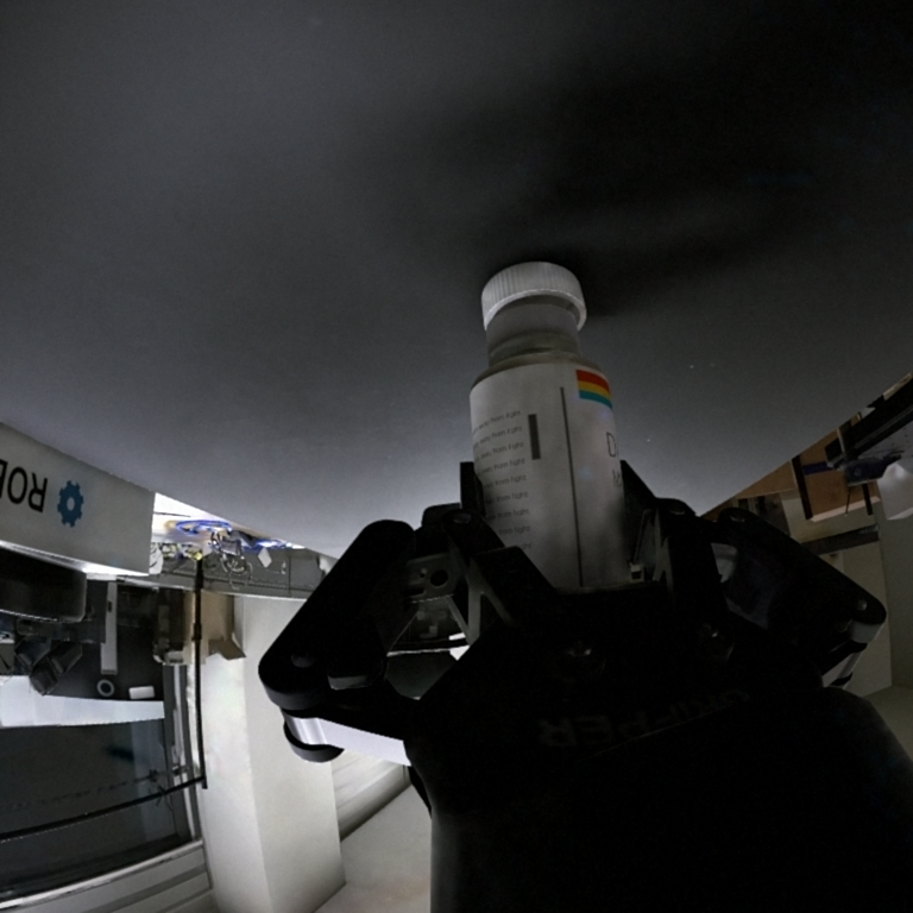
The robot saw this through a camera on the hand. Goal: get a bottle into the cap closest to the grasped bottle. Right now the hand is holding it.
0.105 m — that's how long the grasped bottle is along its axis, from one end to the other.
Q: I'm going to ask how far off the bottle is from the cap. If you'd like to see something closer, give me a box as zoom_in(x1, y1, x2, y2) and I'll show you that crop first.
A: zoom_in(380, 210, 770, 600)
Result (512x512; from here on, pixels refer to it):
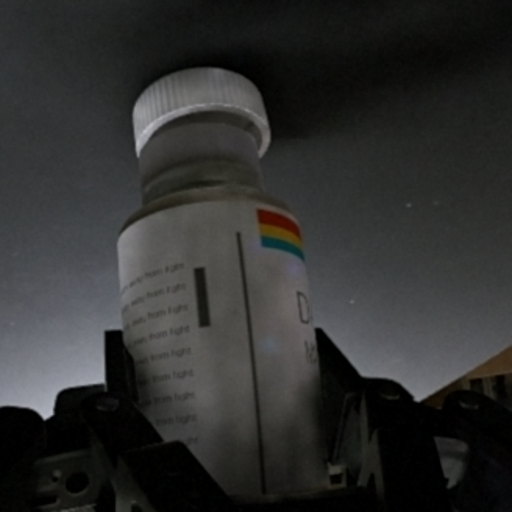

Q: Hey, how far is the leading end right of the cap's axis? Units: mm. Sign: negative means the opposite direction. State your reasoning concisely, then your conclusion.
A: Leading end at (198, 154), cap at (203, 146)
Gap along the axis ≈ 2.7 mm
Pushed straight in, it lands at (196, 147)
Its miss has a component of 6.9 px left
Scale that way ≈ 3.4 px/mm
Offset = 6.9 / 3.4 = 2.0 mm
Answer: -2.0

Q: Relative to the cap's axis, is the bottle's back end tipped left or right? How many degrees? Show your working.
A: Leading end at (198, 154)
50 mm back along its center line: (217, 321)
If it were straight, that would be at (220, 316)
The difference has a component of 4.1 px left
At about 3.81 px/mm, that's 4.1 / 3.81 = 1.1 mm
Its back end leans asin(1.1 / 50) = 1° that way, so its leading end points right
Answer: 1° left

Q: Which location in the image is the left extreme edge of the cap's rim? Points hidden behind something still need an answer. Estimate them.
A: (145, 155)

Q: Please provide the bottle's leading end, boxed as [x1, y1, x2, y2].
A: [138, 123, 256, 182]

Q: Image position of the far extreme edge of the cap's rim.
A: (208, 177)

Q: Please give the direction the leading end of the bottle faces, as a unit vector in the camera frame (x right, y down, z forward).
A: [-0.05, -0.97, 0.25]

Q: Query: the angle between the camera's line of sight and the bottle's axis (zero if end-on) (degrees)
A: 61

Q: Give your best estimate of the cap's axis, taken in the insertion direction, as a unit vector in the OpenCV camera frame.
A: [-0.05, -0.94, 0.33]
